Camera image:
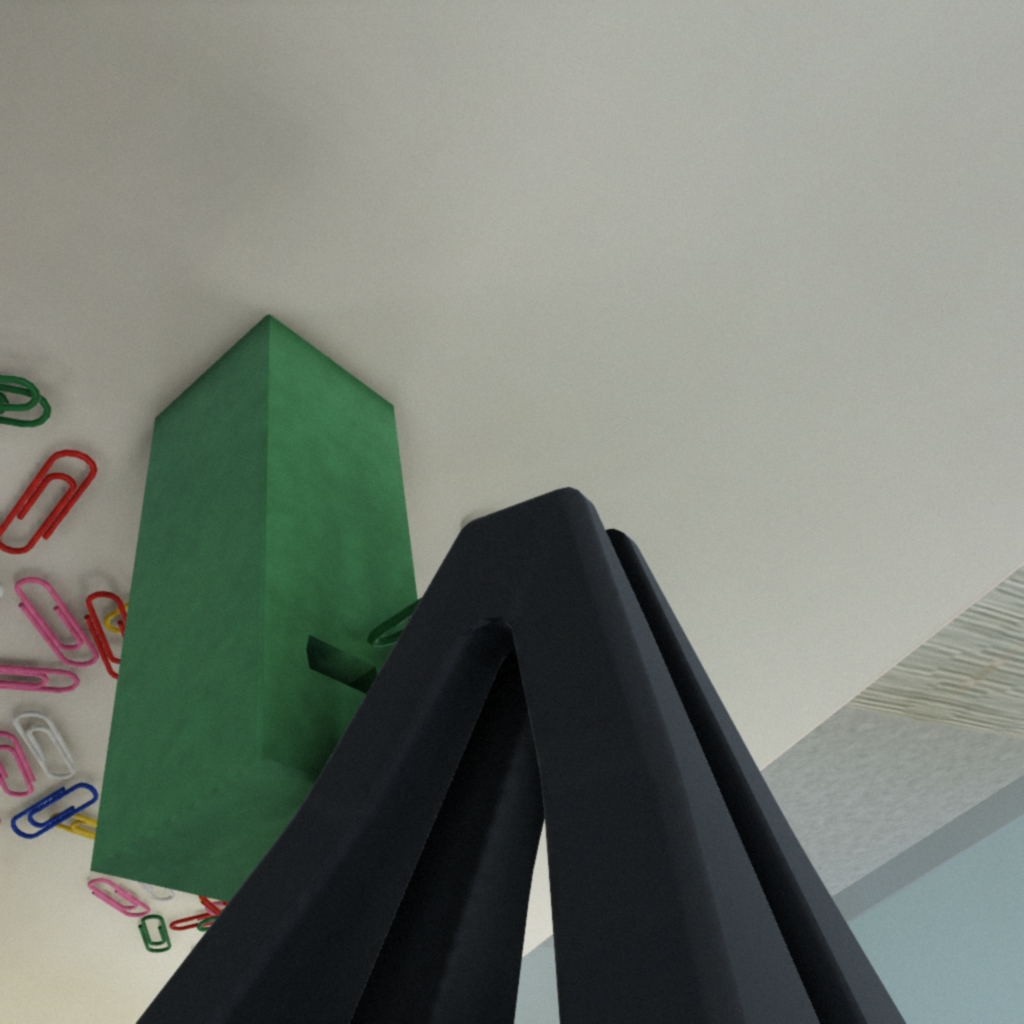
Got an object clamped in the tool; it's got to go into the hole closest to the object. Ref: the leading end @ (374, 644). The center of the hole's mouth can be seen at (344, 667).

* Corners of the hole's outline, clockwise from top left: (305, 633), (378, 667), (380, 700), (306, 666)
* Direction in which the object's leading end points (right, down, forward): [-0.78, 0.52, 0.34]
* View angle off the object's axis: 59°
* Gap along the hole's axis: 2.5 mm
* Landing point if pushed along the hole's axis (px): (359, 654)
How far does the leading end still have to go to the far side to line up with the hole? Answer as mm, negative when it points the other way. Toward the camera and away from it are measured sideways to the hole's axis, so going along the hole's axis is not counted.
-3.7
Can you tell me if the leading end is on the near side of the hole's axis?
No
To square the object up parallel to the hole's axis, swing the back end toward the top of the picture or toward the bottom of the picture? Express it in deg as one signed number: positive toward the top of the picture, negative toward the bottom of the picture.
1
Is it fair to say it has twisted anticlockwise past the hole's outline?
Yes
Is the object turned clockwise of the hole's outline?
No.
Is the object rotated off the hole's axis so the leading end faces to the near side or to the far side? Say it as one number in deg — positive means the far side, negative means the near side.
-2
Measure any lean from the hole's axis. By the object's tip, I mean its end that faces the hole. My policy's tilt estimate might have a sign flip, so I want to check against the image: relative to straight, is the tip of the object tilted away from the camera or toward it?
The tip is tilted toward the camera.
